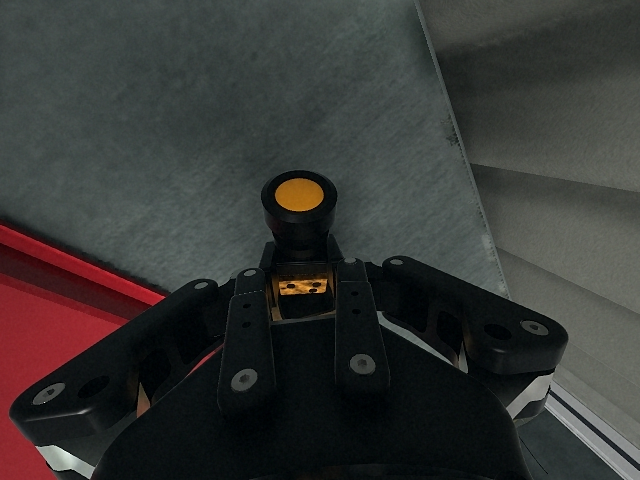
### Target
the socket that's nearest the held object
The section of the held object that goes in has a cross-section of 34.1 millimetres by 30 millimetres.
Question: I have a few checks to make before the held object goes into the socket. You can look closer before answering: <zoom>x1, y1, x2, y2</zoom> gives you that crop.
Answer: <zoom>220, 140, 450, 370</zoom>
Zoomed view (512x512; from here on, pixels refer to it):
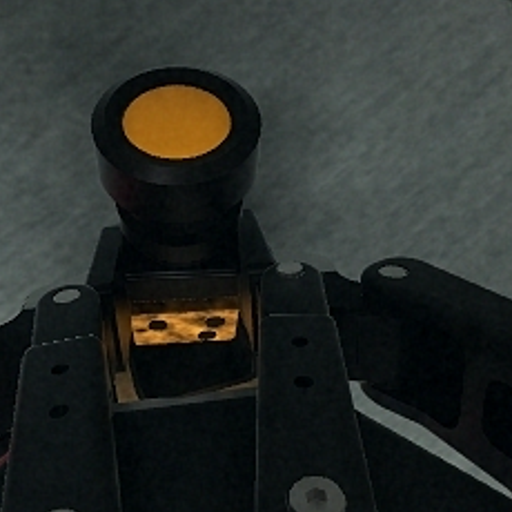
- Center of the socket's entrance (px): (186,336)
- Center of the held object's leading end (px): (183,291)
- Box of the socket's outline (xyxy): [119, 280, 260, 405]
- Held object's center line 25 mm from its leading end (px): (181,244)
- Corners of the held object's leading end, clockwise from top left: (135,247), (225,243), (235,340), (135,346)
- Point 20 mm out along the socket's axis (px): (183,293)
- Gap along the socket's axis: 0.0149 m
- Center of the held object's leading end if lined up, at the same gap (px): (183,304)
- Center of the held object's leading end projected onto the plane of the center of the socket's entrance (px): (185,323)
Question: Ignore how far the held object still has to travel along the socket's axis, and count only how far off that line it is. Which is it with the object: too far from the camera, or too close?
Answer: Too far from the camera, 5.2 mm.
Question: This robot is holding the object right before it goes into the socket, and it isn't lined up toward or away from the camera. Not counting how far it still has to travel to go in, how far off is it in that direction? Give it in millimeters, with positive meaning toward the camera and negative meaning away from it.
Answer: -5.2 mm
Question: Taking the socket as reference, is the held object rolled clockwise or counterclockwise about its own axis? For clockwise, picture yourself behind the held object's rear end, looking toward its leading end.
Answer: Clockwise
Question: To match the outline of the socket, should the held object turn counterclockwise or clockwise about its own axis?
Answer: Counterclockwise
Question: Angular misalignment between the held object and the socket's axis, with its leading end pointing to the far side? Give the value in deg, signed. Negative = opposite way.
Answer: 13
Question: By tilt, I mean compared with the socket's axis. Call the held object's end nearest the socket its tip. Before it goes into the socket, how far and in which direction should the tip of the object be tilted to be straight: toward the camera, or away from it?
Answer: 13° toward the camera
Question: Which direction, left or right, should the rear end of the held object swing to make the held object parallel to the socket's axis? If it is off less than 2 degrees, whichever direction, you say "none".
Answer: none
